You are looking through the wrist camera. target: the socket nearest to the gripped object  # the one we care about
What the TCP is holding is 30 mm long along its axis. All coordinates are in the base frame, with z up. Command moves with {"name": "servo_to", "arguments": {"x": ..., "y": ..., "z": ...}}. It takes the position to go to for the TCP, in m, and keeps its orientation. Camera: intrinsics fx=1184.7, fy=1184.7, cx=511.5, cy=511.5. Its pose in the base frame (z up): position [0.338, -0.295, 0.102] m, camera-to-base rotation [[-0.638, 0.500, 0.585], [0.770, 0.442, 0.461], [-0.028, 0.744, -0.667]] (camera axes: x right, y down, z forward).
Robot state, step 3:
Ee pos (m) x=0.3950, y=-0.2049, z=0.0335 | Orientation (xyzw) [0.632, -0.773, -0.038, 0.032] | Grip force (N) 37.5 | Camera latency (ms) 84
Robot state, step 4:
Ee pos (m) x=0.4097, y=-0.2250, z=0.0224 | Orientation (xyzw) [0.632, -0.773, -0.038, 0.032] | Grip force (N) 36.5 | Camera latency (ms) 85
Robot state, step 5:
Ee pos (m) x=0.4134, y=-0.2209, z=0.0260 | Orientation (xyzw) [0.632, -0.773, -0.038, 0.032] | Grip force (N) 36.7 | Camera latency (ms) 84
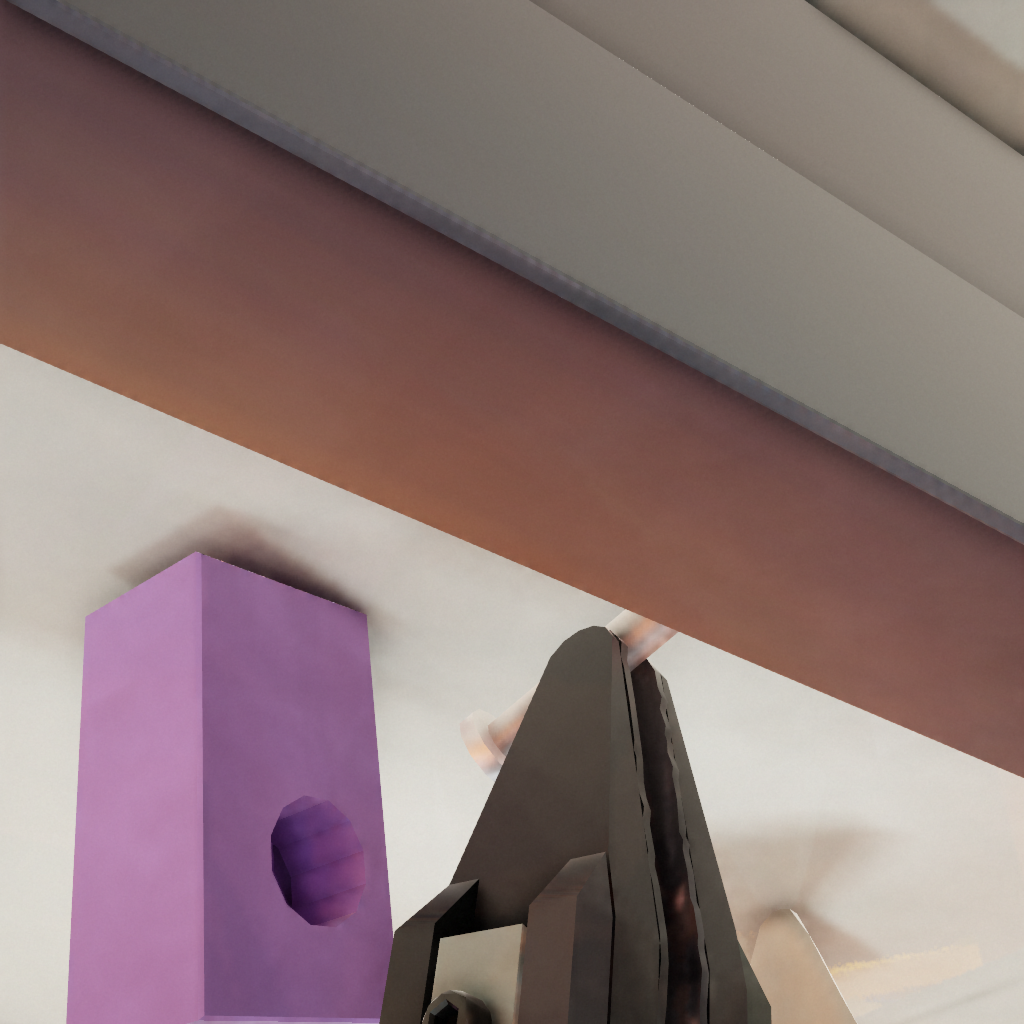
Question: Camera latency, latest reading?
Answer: 84 ms

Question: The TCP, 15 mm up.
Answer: {"name": "servo_to", "arguments": {"x": 0.4134, "y": -0.2209, "z": 0.0410}}
